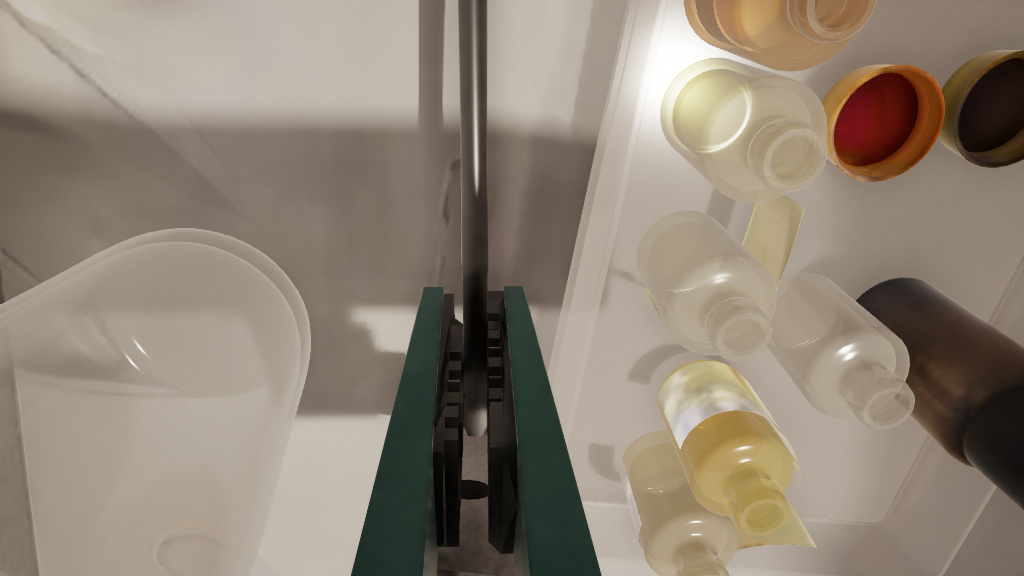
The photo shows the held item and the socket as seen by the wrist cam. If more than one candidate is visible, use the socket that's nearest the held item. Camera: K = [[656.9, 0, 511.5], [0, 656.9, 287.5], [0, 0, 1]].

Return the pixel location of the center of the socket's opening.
(469, 489)

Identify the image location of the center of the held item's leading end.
(476, 435)

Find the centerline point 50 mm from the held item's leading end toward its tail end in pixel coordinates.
(474, 218)

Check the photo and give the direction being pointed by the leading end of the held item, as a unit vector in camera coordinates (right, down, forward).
[-0.01, 0.96, 0.29]

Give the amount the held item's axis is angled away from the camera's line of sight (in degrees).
60.3 deg

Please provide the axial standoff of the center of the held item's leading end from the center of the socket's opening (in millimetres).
9.0 mm

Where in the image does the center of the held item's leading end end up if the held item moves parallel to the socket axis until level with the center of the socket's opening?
(471, 466)

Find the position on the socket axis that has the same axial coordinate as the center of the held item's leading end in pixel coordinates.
(474, 457)

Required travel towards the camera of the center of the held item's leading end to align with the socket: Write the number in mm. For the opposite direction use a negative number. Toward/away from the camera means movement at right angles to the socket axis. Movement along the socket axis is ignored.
+7.7

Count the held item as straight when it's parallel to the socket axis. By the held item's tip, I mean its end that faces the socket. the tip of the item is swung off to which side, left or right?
right

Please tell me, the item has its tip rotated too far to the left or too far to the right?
Too far to the right.

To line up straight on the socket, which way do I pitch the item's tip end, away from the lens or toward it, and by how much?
Away from the lens, 7.7°
